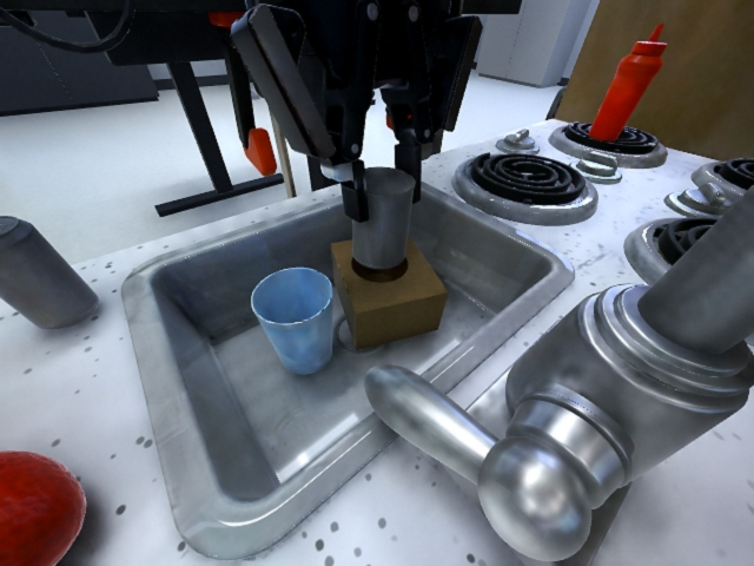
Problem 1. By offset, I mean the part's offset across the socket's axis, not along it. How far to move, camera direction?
7 mm toward the camera.
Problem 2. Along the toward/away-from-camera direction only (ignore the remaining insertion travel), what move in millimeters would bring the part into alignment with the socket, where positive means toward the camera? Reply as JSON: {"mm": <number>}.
{"mm": 7}
